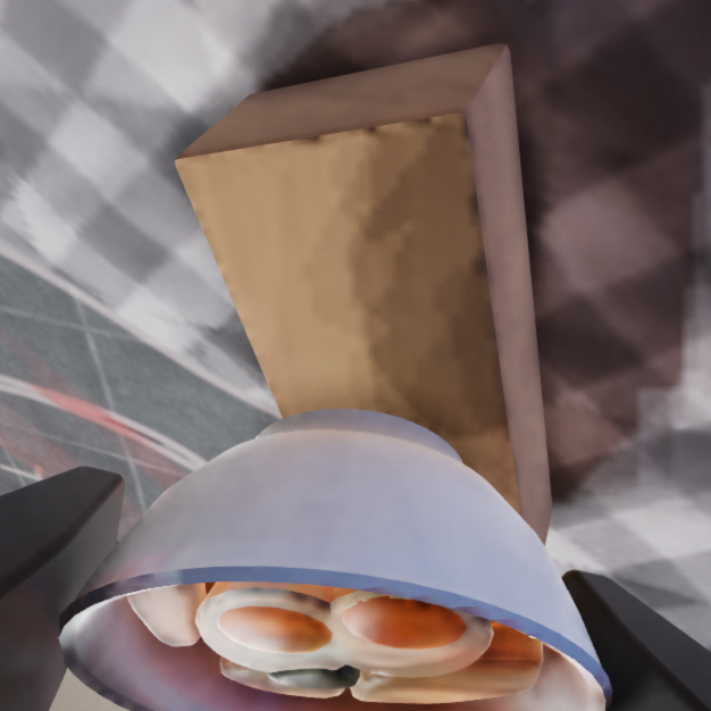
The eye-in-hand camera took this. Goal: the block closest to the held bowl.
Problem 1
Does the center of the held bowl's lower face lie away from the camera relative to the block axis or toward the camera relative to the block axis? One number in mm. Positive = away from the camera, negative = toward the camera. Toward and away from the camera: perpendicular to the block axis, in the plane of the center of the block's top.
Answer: +0.3
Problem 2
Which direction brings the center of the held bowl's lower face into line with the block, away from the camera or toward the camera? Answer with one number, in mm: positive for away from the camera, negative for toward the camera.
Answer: -0.3
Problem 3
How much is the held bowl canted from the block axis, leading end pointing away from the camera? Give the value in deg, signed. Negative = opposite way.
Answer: -0.5
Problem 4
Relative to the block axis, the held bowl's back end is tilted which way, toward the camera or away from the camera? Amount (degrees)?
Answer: Away, 0.5 deg
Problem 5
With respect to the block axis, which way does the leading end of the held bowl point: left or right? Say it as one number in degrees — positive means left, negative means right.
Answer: +15.8
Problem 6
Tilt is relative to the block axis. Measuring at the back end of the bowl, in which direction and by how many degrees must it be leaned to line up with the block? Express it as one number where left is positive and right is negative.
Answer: +15.8°
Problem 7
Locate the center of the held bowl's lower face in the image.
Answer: (356, 474)
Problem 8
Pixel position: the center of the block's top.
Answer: (385, 419)
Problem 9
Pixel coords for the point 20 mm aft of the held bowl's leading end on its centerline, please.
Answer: (329, 693)
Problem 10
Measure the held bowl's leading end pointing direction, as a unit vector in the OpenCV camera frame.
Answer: [0.09, -0.72, 0.69]
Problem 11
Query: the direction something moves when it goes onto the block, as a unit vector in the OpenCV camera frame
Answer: [0.34, -0.62, 0.70]
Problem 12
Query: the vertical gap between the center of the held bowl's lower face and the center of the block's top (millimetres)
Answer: 7.5 mm
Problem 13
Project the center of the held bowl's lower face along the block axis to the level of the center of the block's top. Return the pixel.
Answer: (382, 419)
